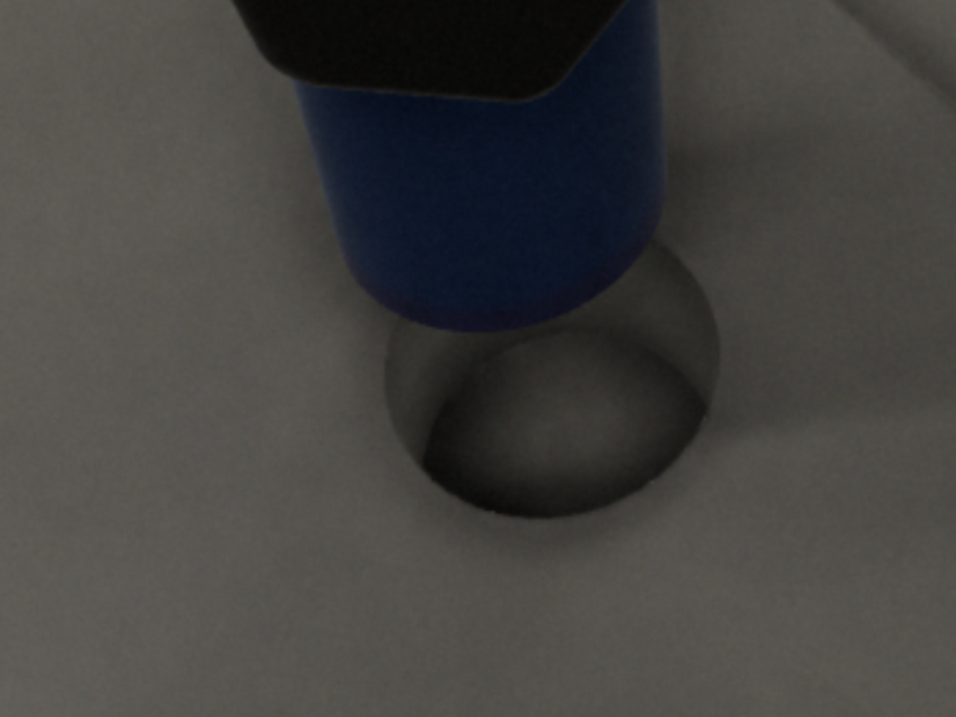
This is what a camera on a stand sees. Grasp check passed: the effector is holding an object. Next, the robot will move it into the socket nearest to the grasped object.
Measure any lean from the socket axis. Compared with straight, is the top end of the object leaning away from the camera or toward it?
Away
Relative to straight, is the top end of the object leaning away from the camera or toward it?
It leans 8.6 degrees away from the camera.
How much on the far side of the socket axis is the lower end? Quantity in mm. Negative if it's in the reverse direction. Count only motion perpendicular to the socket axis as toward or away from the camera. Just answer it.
5.0
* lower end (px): (498, 200)
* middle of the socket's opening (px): (548, 363)
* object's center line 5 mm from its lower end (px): (486, 132)
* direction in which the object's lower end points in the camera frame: [0.27, 0.40, 0.88]
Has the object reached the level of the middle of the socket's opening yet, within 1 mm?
no
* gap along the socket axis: 8.4 mm
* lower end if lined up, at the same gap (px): (534, 286)
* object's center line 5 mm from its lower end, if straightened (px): (487, 146)
